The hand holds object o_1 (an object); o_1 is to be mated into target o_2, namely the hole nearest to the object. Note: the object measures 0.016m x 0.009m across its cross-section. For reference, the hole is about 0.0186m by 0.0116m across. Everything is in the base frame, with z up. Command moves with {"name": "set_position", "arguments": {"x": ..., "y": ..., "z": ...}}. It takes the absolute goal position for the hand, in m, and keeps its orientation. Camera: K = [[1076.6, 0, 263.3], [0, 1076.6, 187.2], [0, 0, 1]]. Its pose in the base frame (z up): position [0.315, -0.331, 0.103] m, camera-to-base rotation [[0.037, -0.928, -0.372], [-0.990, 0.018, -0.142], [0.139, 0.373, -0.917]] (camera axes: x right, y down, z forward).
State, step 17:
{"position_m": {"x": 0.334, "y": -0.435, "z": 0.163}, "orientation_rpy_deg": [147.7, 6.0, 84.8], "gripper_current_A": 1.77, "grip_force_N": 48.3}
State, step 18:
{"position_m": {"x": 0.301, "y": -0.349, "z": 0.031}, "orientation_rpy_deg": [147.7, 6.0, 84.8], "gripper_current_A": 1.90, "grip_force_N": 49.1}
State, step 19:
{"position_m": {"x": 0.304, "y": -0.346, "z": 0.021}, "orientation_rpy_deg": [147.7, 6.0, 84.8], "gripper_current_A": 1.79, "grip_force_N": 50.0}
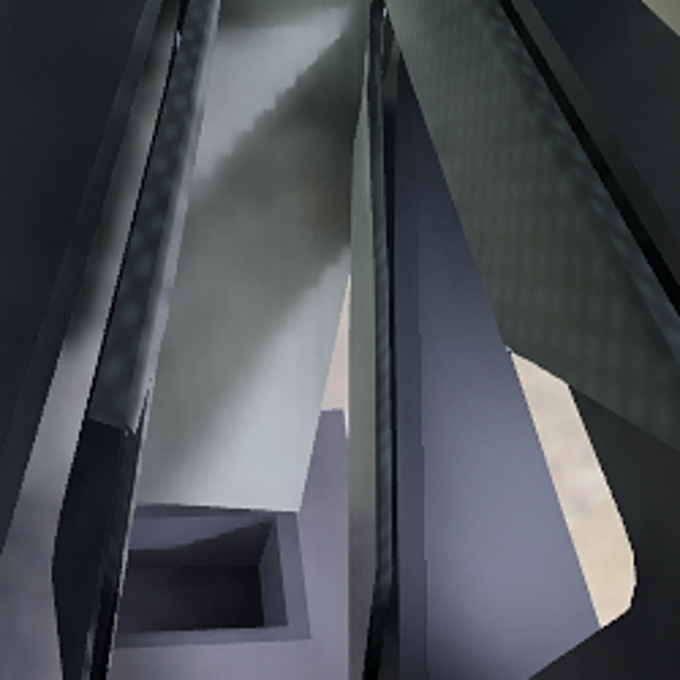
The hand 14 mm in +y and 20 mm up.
{"name": "set_position", "arguments": {"x": 0.304, "y": -0.332, "z": 0.041}}
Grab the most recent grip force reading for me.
50.0 N
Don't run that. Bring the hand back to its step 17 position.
{"name": "set_position", "arguments": {"x": 0.334, "y": -0.435, "z": 0.163}}
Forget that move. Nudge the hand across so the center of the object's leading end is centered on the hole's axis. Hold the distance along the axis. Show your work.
Now at {"x": 0.304, "y": -0.346, "z": 0.021}
Move by {"x": -0.003, "y": 0.002, "z": 0.006}
x: 0.304 - 0.003 = 0.301
y: -0.346 + 0.002 = -0.344
z: 0.021 + 0.006 = 0.027
So: {"name": "set_position", "arguments": {"x": 0.301, "y": -0.344, "z": 0.027}}
